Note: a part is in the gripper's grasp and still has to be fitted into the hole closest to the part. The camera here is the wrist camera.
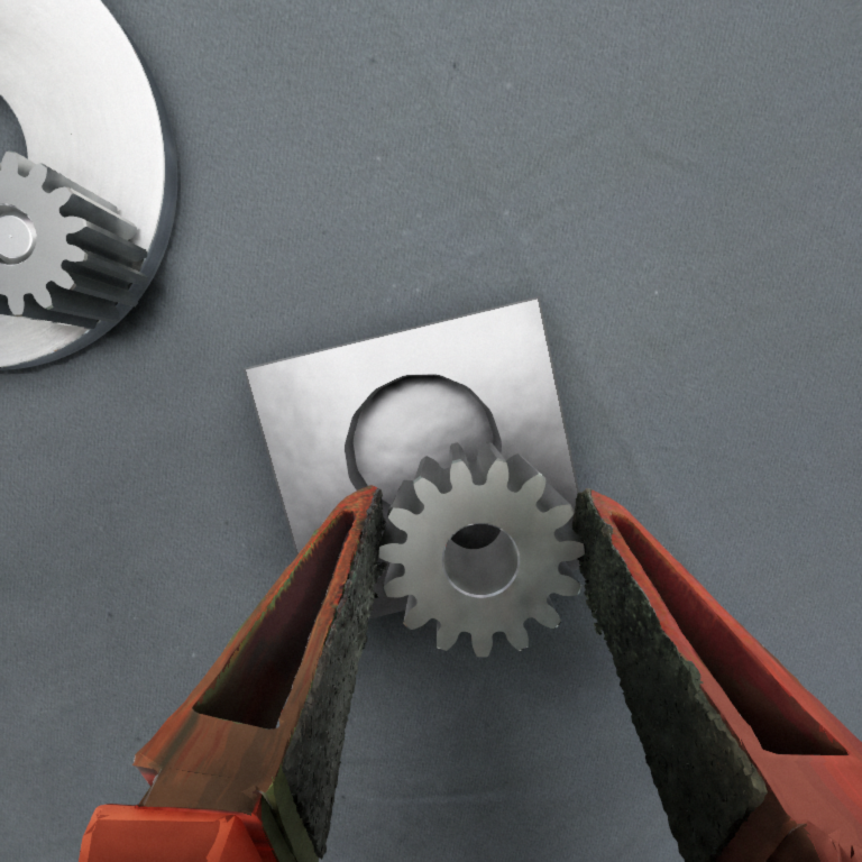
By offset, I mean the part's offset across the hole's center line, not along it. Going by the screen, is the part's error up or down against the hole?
The error is down on the screen.
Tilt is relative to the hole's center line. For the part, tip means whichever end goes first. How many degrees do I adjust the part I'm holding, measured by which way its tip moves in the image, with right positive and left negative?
-3°
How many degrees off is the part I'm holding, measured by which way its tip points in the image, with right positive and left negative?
3°
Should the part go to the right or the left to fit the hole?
It should go to the left.
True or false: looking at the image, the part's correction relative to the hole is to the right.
False
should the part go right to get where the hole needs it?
no
